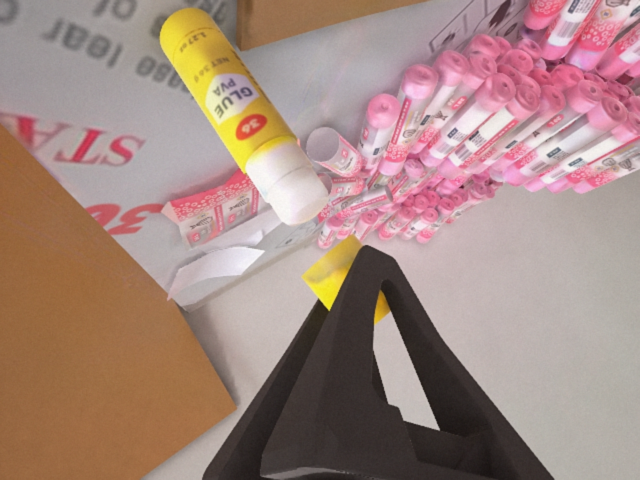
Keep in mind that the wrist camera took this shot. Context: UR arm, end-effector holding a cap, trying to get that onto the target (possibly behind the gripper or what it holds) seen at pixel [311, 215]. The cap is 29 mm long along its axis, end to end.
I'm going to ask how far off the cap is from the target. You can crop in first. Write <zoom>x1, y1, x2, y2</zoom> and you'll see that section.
<zoom>210, 160, 400, 350</zoom>
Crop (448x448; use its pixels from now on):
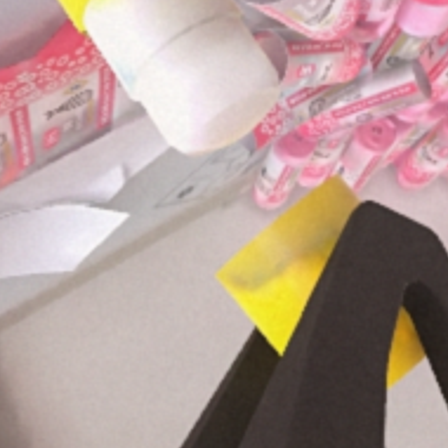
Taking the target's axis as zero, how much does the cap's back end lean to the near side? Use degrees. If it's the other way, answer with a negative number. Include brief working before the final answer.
If it were straight, the cap would be seen about 82° from end-on
It's seen about 87° from end-on
Its back end leans 87 - 82 = 5° to the far side, so its leading end points to the near side
Final answer: -5
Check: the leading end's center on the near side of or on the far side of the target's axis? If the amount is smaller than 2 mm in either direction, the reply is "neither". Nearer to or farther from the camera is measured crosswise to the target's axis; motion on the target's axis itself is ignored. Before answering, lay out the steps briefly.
Leading end at (276, 224), target at (239, 130)
Gap along the axis ≈ 15.1 mm
Pushed straight on, it lands at (226, 149)
Its miss has a component of 8.9 px to the far side
Scale that way ≈ 1.59 px/mm
Offset = 8.9 / 1.59 = 5.6 mm
Final answer: far side
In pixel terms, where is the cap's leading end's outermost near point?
(274, 221)
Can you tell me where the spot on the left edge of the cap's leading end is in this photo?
(215, 275)
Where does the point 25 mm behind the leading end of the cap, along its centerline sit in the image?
(377, 345)
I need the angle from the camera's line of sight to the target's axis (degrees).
75°
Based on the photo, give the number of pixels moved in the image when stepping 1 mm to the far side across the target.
1.7
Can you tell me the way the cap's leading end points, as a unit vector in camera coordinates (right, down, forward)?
[-0.64, -0.76, 0.10]
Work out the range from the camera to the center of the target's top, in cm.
12.9 cm
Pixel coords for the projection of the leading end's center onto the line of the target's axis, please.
(292, 207)
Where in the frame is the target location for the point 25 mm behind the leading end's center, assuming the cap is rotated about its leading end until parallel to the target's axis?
(366, 355)
